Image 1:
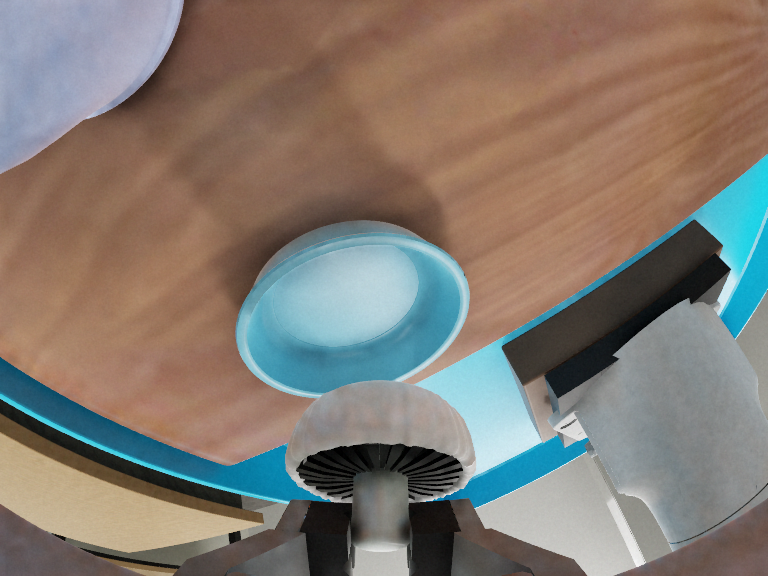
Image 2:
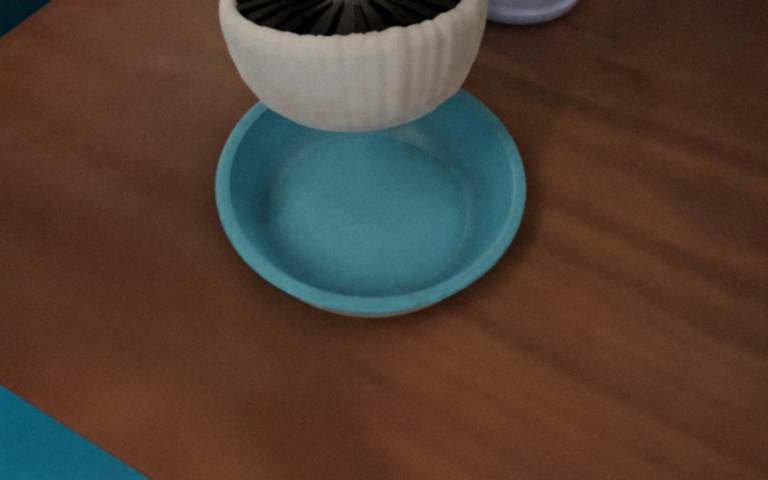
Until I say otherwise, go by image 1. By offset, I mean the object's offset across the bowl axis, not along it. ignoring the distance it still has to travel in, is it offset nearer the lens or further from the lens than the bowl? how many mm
further from the lens, 2.6 mm

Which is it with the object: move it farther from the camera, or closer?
Move it closer to the camera, 2.6 mm.

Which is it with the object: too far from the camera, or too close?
Too far from the camera, 2.6 mm.

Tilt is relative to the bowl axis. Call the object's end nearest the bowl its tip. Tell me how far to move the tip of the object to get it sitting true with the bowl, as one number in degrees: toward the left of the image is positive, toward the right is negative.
15°

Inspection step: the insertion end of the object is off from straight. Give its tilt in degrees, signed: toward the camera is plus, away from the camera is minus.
-8°

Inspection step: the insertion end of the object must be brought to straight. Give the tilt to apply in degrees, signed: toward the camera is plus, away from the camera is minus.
8°
